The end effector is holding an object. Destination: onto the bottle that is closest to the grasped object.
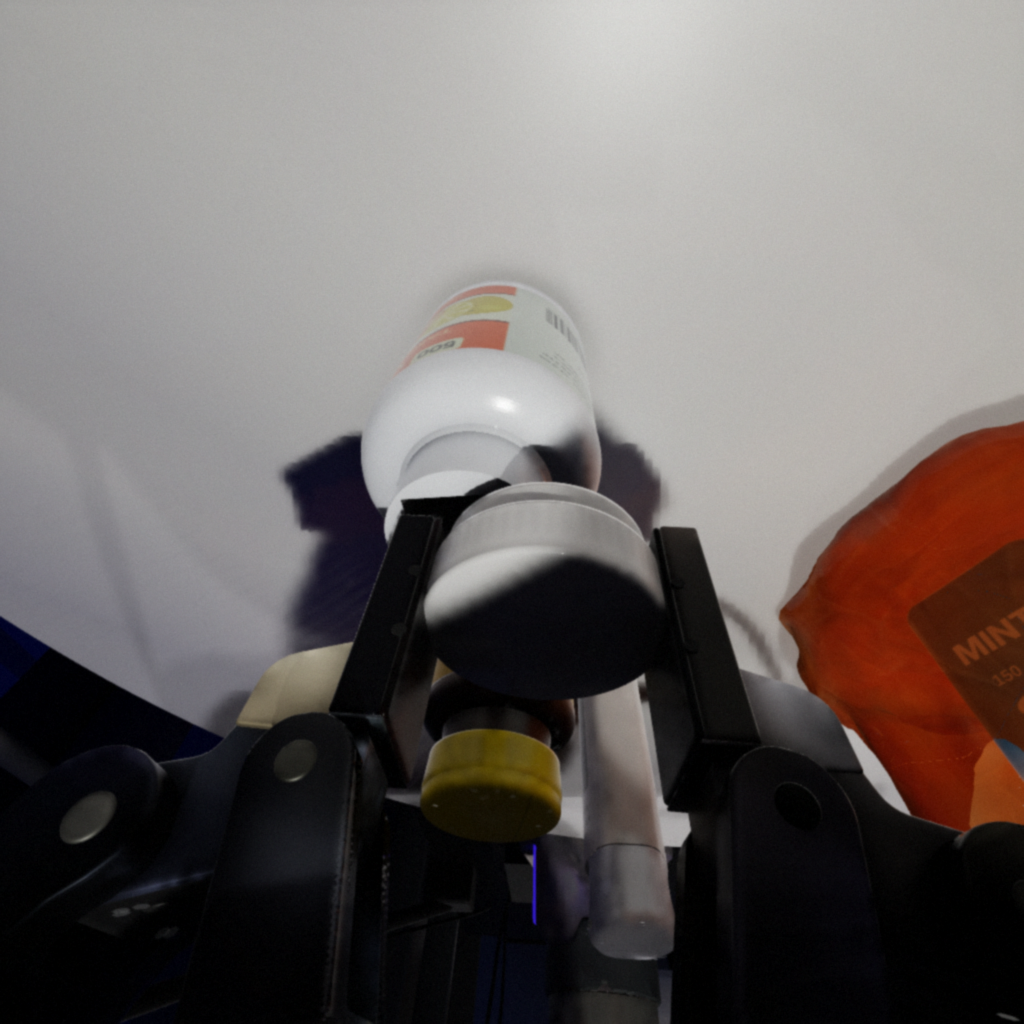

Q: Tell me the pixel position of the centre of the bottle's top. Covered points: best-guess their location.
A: (466, 540)

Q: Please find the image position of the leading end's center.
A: (545, 560)

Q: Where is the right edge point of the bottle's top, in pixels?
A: (548, 549)

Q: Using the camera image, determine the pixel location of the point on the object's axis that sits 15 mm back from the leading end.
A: (542, 627)

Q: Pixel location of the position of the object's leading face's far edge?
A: (533, 620)

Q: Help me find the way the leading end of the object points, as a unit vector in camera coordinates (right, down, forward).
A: [0.08, -0.65, 0.76]

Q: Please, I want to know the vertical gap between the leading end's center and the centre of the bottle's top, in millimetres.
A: 5 mm

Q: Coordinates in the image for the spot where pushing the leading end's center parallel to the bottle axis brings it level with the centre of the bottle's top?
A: (545, 543)

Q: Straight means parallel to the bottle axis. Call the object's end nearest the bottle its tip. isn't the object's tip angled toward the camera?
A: yes

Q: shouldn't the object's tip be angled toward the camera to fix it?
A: no
